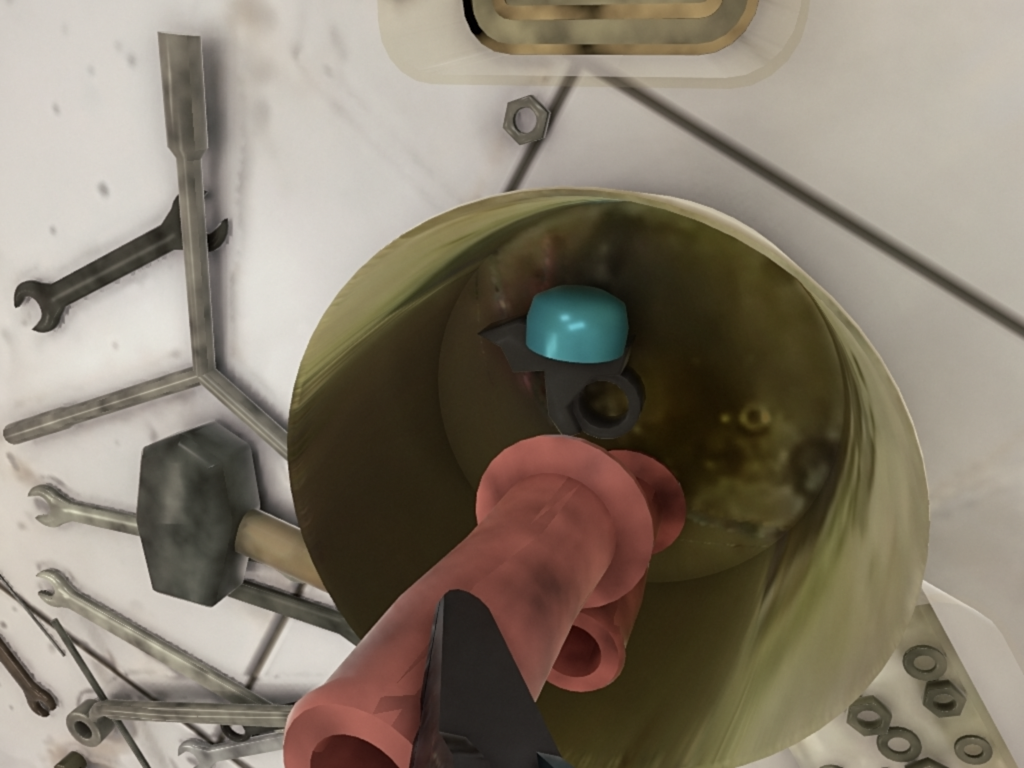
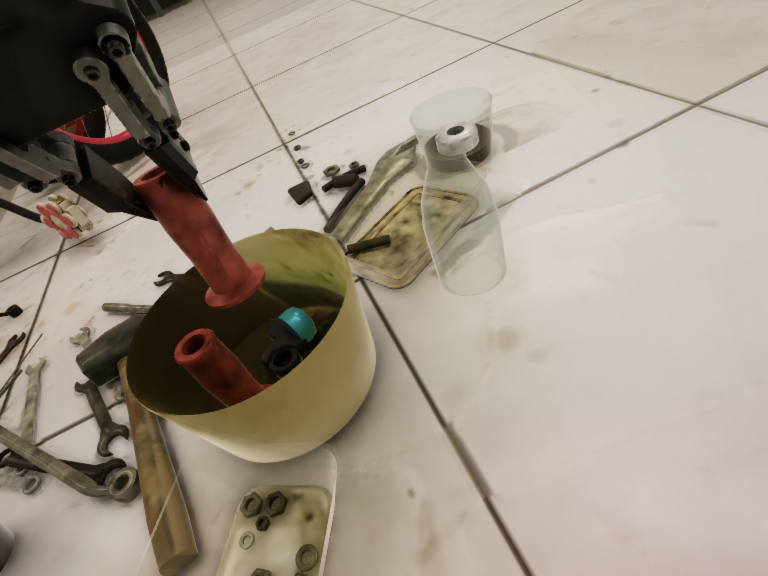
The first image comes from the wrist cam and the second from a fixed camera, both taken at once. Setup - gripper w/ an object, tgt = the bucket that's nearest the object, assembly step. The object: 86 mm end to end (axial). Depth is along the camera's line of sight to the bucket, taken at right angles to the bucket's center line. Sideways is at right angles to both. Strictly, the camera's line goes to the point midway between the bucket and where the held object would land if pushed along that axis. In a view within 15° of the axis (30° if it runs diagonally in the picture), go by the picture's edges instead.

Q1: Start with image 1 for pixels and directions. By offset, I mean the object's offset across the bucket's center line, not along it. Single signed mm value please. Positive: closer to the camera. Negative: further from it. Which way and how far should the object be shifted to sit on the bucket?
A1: -8
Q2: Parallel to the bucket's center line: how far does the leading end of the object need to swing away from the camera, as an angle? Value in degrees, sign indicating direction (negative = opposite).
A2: -1
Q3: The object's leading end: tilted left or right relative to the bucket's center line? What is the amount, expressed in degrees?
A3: Right, 5°
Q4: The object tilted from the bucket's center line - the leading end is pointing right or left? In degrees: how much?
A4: Right, 5°
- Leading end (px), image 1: (564, 519)
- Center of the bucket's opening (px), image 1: (568, 518)
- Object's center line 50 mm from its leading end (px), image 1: (474, 638)
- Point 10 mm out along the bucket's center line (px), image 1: (559, 537)
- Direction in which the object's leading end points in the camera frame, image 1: [0.38, -0.27, 0.88]
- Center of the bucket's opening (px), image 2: (237, 307)
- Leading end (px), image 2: (237, 286)
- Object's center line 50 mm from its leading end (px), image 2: (193, 225)
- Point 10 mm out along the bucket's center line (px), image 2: (229, 297)
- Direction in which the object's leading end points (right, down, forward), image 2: [0.33, 0.73, 0.60]
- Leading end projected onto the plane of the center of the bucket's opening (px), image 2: (247, 300)
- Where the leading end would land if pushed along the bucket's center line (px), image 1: (578, 492)
